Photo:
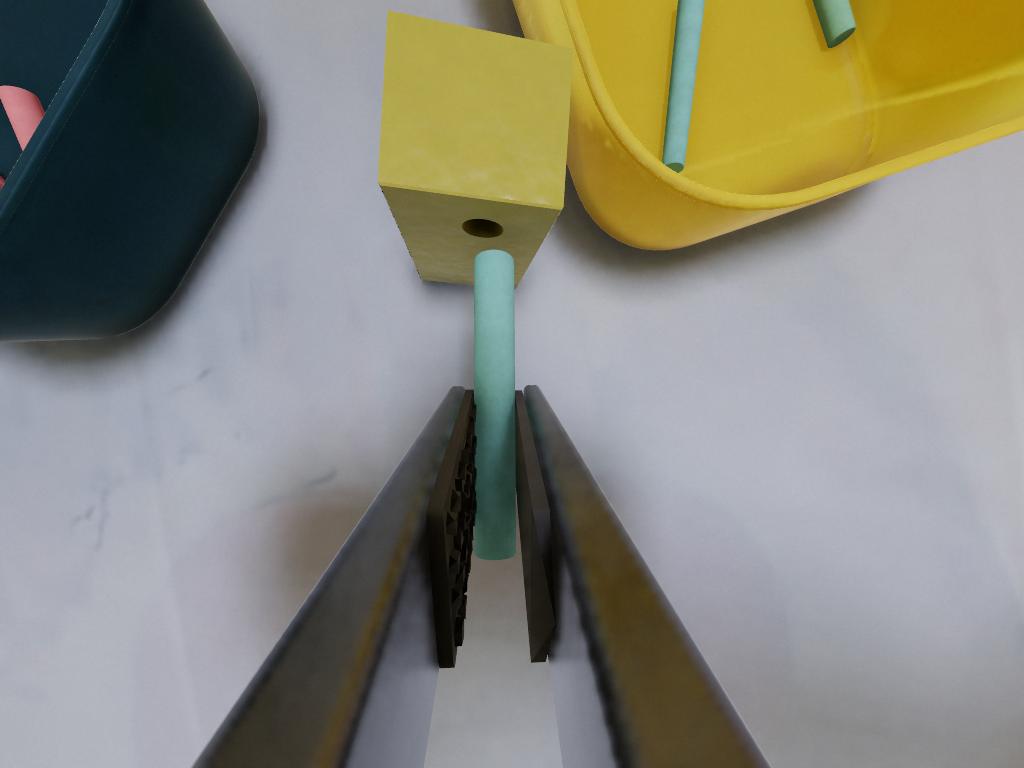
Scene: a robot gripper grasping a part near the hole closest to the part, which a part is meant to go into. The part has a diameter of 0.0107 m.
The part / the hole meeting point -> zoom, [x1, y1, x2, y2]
[360, 160, 630, 430]
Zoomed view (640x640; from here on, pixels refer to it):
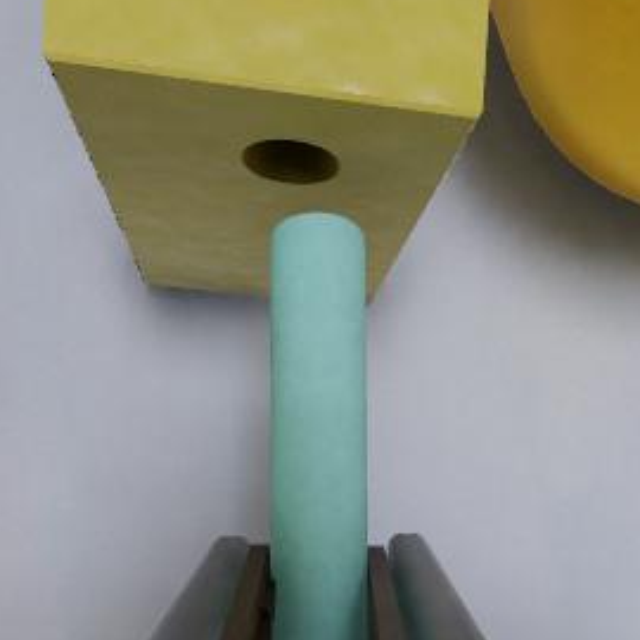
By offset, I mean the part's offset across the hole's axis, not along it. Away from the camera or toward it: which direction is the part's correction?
Away from the camera.
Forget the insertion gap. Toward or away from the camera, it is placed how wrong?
Too much toward the camera
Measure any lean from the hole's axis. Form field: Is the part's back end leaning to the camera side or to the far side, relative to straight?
The back end leans 13° to the camera side.
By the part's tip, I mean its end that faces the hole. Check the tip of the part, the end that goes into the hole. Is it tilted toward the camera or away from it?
Away from it
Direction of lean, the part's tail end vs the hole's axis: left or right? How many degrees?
3° right
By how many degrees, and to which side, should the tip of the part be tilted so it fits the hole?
3° to the right
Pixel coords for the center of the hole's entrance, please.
(291, 163)
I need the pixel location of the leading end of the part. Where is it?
(317, 238)
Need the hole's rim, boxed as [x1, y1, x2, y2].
[241, 139, 340, 184]
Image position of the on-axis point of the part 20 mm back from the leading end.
(318, 404)
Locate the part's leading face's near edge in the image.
(319, 210)
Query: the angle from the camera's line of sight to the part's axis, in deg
58
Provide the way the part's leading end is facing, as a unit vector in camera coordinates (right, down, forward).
[-0.02, -0.98, 0.21]
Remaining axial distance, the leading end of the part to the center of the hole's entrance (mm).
9.0 mm
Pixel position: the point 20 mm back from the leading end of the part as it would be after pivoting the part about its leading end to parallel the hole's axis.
(307, 414)
